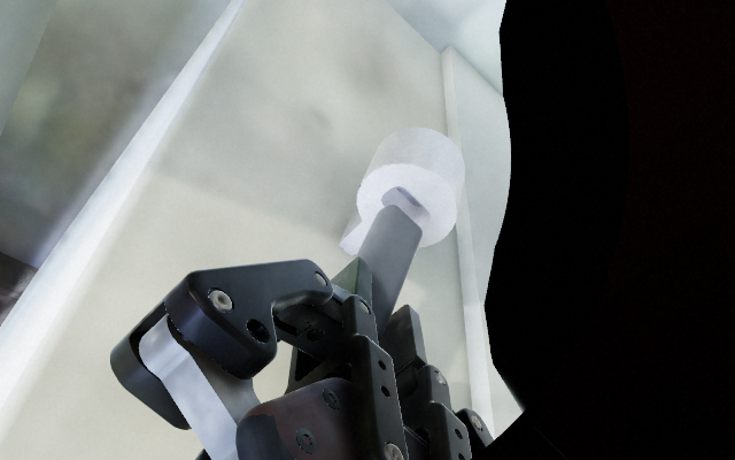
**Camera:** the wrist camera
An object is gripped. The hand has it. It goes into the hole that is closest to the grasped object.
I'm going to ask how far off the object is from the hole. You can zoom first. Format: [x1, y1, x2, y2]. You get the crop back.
[330, 120, 500, 290]
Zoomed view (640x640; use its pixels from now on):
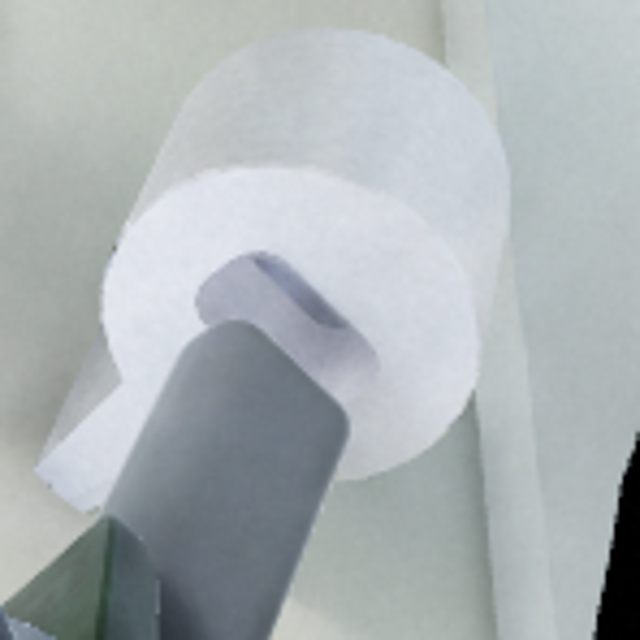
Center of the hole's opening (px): (286,334)
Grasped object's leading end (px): (274,373)
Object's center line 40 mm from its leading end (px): (171,604)
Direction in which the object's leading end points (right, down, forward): [0.34, -0.68, 0.65]
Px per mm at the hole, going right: 7.5
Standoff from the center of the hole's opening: 1.11 cm
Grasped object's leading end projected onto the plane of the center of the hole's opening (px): (290,325)
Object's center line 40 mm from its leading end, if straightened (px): (207,578)
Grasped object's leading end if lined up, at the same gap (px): (271,382)
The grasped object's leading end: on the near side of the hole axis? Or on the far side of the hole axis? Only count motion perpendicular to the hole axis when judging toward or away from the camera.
Near side
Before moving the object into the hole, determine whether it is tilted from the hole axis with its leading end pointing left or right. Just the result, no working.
Right
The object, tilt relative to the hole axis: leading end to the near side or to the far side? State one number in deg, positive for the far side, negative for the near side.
-9
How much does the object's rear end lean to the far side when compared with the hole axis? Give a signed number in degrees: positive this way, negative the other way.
9
